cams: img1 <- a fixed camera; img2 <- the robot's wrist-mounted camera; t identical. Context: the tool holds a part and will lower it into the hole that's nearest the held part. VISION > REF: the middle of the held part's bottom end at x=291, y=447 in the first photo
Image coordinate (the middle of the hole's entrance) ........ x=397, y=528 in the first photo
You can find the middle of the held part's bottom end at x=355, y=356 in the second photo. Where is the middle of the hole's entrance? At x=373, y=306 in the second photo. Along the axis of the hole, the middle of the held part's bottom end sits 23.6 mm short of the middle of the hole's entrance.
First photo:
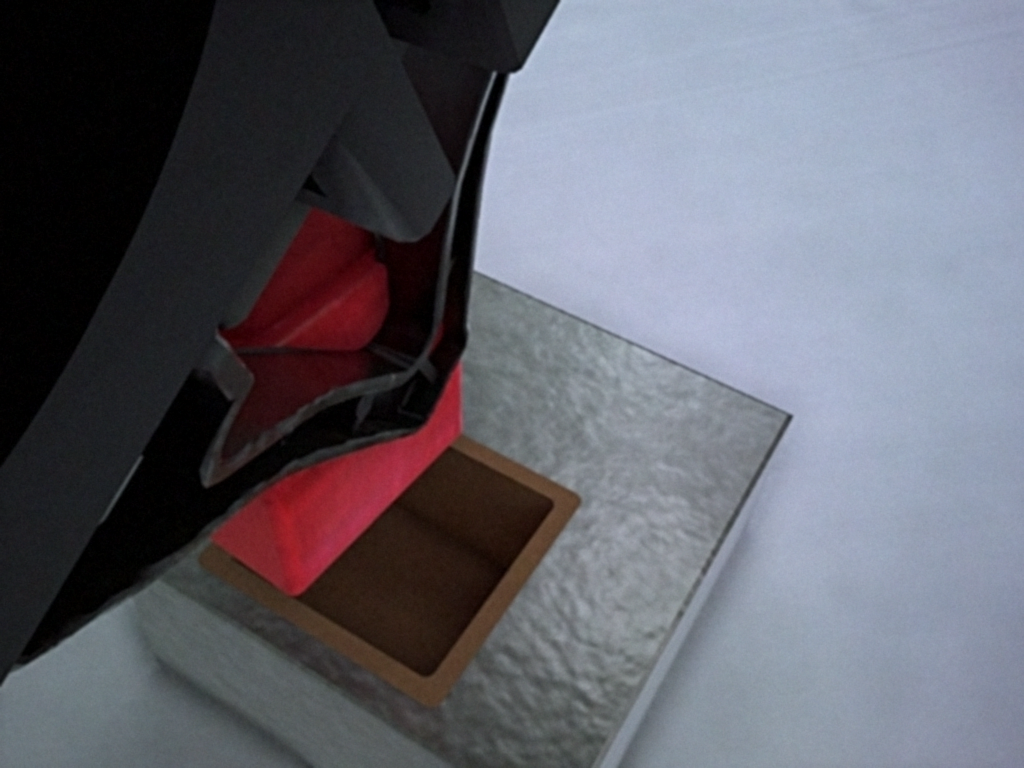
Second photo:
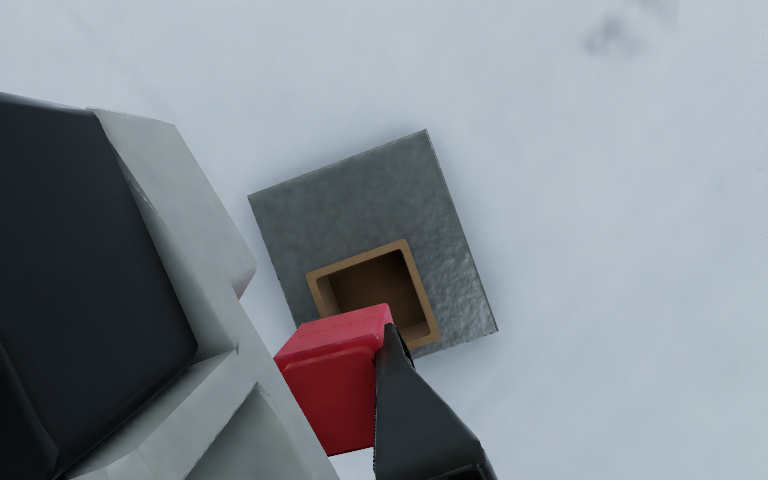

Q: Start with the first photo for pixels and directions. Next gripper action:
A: Tilt the part's back end 3° right, pivoting on its leading end. Turn it 5° counterclockwise, as seen from its back end. Move the part 13.4 mm right and 2.6 mm away from the camera. Then slide it straight in.
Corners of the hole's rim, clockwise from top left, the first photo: x=371, y=405, x=557, y=502, x=428, y=680, x=224, y=555
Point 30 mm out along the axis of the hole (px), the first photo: x=394, y=391
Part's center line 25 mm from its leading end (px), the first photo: x=261, y=302
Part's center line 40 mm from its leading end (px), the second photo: x=336, y=404
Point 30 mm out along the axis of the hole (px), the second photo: x=366, y=324
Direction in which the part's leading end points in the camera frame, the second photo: [0.08, -0.11, 0.99]
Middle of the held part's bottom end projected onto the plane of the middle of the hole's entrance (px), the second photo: x=362, y=339
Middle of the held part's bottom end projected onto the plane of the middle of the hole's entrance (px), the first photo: x=305, y=551

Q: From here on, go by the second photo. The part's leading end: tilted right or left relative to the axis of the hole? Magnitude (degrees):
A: Right, 1°
